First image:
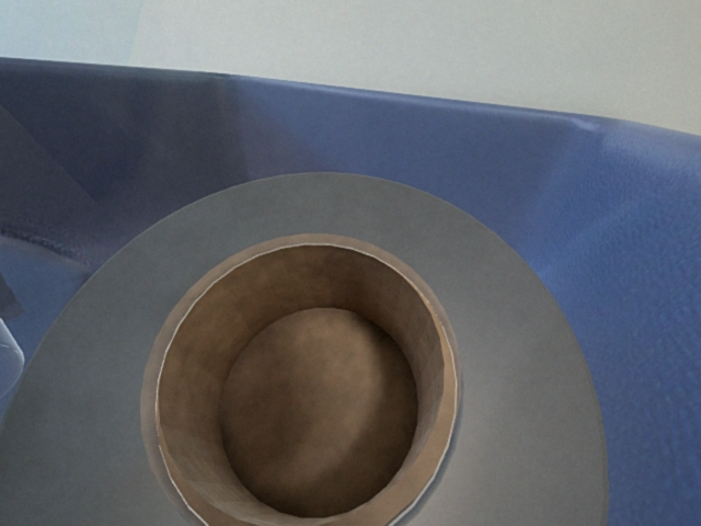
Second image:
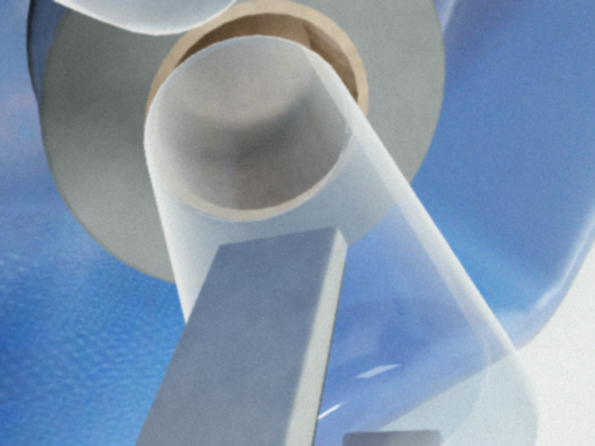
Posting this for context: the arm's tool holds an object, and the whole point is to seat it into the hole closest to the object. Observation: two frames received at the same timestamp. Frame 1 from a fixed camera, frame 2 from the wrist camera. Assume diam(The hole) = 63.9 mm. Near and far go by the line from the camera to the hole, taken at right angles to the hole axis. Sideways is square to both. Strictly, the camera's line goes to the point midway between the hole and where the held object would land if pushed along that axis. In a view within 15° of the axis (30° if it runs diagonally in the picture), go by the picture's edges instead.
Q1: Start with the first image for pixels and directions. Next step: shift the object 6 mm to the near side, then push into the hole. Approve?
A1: Not yet. That move goes the wrong way. Swing the object's tail end 7° to the far side, pivoting on its leading end. Move the object 6 mm to the far side. Then guide it straight in.
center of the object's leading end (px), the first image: (309,368)
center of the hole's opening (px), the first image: (303,351)
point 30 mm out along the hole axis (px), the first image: (277,281)
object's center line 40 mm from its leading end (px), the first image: (277,284)
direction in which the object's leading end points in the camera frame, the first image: [-0.02, 0.49, 0.87]
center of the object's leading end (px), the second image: (250,136)
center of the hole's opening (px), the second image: (262,118)
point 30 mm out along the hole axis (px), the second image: (296,160)
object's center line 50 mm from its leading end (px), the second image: (290,229)
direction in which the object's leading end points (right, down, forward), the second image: [-0.25, -0.55, 0.79]
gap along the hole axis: 5 mm
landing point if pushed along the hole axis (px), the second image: (245,129)
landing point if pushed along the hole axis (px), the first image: (312,375)

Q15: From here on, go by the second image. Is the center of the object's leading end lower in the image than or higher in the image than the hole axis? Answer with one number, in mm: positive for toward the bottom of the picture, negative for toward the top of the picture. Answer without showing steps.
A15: +3

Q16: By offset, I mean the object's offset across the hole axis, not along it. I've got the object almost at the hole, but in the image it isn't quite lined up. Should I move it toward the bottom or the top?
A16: top
